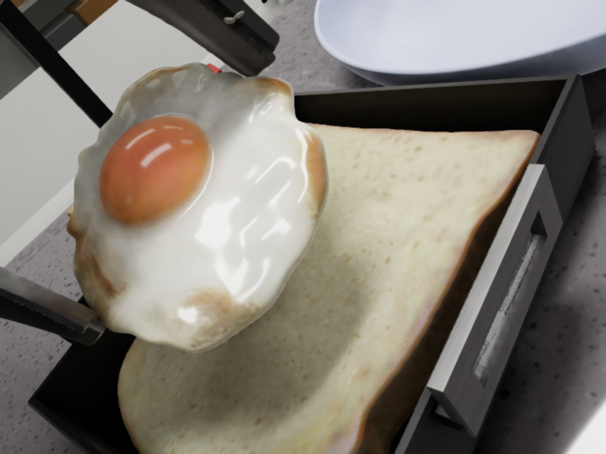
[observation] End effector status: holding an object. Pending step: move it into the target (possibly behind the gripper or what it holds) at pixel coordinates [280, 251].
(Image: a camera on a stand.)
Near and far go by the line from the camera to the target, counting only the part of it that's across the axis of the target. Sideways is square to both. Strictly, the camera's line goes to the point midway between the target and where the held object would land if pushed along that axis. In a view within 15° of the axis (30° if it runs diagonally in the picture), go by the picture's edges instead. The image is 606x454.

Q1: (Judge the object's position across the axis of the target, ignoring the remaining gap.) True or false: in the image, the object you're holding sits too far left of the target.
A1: True

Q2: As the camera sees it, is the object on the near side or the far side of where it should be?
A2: the far side

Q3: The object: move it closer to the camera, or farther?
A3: Closer

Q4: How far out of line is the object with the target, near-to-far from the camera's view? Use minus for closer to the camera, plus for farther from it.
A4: +16 mm

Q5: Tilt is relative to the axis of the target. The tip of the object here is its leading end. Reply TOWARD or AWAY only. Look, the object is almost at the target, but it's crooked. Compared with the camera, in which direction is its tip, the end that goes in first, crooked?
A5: AWAY

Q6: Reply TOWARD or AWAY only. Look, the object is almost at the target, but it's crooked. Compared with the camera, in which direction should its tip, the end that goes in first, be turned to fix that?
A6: TOWARD

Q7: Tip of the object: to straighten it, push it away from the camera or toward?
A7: Toward
